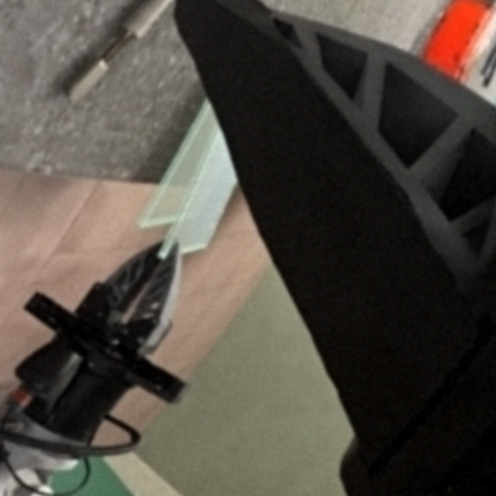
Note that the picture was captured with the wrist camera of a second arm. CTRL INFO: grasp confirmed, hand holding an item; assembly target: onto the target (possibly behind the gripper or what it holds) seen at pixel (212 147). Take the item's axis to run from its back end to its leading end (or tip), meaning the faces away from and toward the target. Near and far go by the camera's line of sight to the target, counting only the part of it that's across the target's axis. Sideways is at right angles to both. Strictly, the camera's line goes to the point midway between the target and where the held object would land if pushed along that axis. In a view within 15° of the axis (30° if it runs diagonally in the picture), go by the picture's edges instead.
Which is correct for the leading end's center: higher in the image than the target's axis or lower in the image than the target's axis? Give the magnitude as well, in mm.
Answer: 10.4 mm lower

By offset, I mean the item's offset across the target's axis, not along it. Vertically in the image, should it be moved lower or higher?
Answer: Higher

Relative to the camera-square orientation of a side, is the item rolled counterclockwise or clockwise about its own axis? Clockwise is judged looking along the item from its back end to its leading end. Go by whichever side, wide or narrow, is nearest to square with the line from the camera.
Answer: Counterclockwise

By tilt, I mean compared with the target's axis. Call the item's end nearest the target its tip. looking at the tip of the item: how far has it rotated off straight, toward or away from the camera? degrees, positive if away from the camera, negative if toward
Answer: -4°

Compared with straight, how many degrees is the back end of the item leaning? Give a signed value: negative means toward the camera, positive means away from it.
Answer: +4°

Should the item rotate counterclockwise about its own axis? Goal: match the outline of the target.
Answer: Yes

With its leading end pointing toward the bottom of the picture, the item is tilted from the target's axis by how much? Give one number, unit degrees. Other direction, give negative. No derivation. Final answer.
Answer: 9

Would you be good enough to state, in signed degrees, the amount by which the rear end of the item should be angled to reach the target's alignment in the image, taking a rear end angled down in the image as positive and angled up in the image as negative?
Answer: +9°

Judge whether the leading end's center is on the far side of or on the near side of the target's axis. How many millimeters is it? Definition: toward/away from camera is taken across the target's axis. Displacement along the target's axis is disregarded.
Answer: Can't tell exactly from this view: somewhere between 16.0 mm to the near side and 2.0 mm to the near side. A closer look or another angle would help.
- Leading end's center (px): [218, 167]
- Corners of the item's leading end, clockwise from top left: [235, 73], [272, 79], [202, 244], [155, 259]
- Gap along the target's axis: 17.6 mm
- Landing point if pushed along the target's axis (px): [202, 156]
